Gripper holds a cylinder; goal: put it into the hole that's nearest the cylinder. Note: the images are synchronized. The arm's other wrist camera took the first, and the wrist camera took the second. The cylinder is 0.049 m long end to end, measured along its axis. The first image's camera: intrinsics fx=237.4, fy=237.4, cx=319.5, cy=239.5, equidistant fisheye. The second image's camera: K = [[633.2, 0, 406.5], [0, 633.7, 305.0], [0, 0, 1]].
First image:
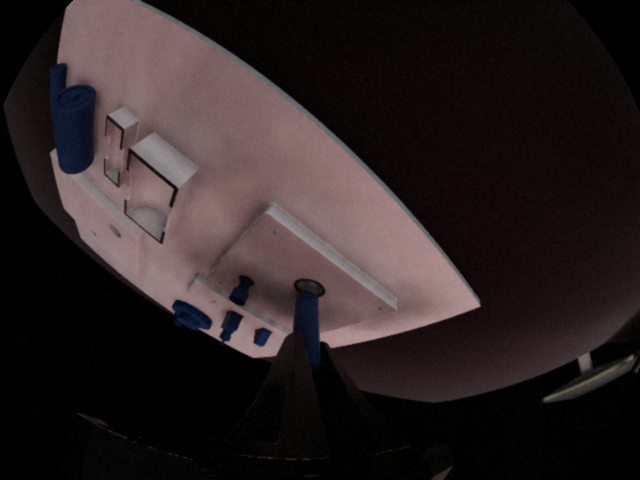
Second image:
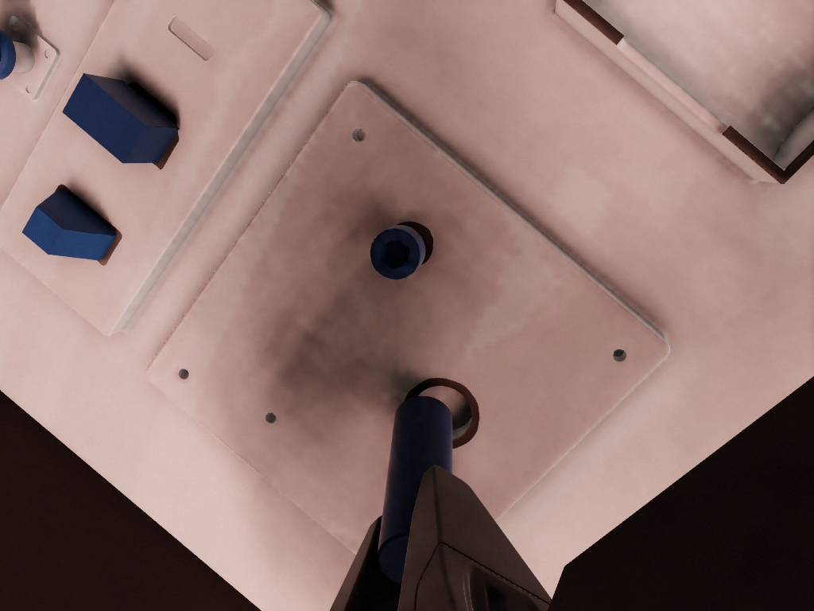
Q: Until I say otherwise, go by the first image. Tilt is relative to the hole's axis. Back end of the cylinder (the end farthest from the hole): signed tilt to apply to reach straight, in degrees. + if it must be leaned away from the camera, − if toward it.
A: 10°
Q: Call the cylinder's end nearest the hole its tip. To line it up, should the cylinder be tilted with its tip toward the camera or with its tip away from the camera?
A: Tilt it 10° with its tip toward the camera.
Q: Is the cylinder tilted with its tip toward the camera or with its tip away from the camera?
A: It's tilted 10° with its tip away from the camera.
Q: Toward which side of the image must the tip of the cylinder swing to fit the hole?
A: Right
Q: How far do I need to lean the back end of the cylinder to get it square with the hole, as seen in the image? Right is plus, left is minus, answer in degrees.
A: -12°
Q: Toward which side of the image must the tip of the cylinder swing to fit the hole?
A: Right
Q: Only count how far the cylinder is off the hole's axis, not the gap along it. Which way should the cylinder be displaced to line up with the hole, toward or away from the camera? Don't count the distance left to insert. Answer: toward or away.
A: toward
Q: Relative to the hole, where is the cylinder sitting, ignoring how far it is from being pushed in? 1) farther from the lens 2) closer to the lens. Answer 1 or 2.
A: 1
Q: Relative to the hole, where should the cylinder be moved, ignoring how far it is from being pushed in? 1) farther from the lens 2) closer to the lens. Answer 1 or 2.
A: 2
